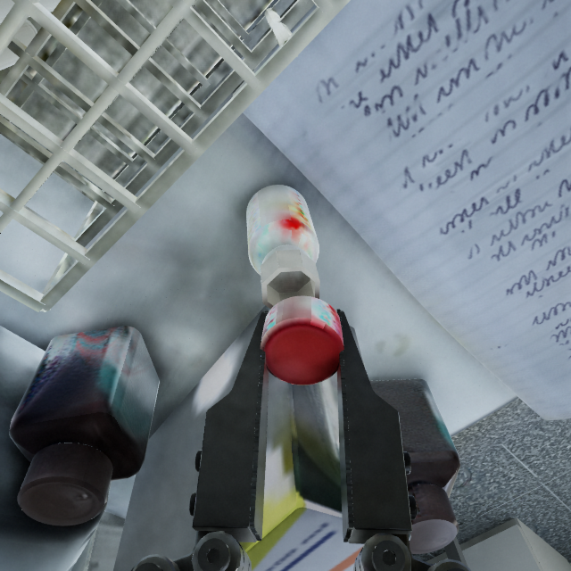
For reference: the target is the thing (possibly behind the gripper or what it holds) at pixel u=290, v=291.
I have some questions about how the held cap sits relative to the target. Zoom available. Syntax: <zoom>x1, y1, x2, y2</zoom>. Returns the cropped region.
<zoom>220, 240, 370, 390</zoom>
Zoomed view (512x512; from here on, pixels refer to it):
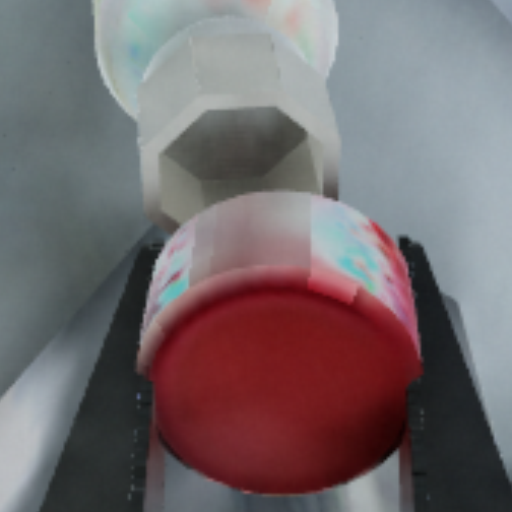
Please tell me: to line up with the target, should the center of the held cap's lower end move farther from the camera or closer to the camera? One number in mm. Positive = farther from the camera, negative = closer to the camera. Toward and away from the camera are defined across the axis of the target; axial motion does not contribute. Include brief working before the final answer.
Leading end at (281, 301), target at (241, 176)
Gap along the axis ≈ 4.6 mm
Pushed straight on, it lands at (275, 269)
Its miss has a component of 97.4 px farther from the camera
Scale that way ≈ 9.33 px/mm
Offset = 97.4 / 9.33 = 10.4 mm
So: -10.4
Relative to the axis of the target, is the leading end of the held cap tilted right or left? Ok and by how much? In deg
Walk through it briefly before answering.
Leading end at (281, 301)
10 mm back along its center line: (279, 372)
If it were straight, that would be at (296, 379)
The difference has a component of 15.7 px left
At about 12.43 px/mm, that's 15.7 / 12.43 = 1.3 mm
Its back end leans asin(1.3 / 10) = 7° that way, so its leading end points right
So: 7° right
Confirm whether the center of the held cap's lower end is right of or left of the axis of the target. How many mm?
1.5 mm right
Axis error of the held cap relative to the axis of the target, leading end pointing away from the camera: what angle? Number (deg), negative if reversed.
6
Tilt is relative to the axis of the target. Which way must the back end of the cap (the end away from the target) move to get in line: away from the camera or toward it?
Away from the camera
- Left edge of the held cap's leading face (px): (150, 316)
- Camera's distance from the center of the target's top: 13.9 cm
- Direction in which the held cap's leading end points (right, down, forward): [0.05, -0.49, 0.87]
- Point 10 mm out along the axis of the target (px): (253, 247)
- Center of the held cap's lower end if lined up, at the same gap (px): (246, 207)
